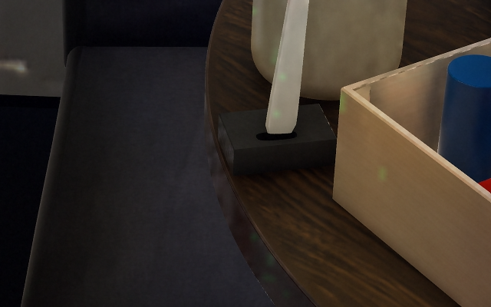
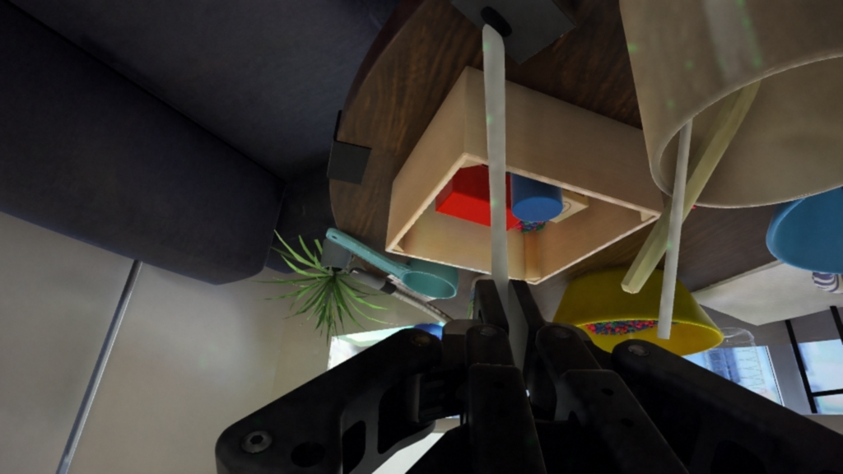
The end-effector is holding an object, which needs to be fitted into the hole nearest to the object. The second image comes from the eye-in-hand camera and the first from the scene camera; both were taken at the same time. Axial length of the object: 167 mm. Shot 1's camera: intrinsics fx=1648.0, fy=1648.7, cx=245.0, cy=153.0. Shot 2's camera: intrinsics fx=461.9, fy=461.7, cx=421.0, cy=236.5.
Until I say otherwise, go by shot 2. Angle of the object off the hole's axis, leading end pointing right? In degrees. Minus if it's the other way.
-1
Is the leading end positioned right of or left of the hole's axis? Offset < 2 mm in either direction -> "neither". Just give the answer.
neither
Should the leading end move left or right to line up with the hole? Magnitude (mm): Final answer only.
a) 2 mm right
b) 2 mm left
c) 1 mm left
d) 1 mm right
a
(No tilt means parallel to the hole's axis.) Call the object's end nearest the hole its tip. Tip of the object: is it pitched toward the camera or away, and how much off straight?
Toward, 4°
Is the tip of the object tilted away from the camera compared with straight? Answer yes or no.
no
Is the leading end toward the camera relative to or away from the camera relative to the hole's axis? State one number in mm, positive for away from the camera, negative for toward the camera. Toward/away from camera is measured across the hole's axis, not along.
2
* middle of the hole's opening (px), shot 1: (276, 135)
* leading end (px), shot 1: (279, 132)
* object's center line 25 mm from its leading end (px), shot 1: (286, 87)
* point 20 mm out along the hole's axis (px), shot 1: (278, 100)
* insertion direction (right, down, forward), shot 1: [-0.03, 0.83, 0.56]
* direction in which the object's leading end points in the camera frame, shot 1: [-0.10, 0.82, 0.57]
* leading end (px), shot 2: (493, 31)
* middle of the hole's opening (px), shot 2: (496, 22)
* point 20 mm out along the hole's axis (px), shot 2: (496, 52)
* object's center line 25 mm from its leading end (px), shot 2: (494, 73)
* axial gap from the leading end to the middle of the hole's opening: 4 mm
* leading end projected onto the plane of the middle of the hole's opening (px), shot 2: (493, 26)
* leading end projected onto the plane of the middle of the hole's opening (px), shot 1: (279, 138)
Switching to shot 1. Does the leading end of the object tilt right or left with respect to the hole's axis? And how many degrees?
4° left
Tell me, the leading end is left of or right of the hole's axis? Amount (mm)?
1 mm right
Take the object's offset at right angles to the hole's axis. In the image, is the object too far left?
No
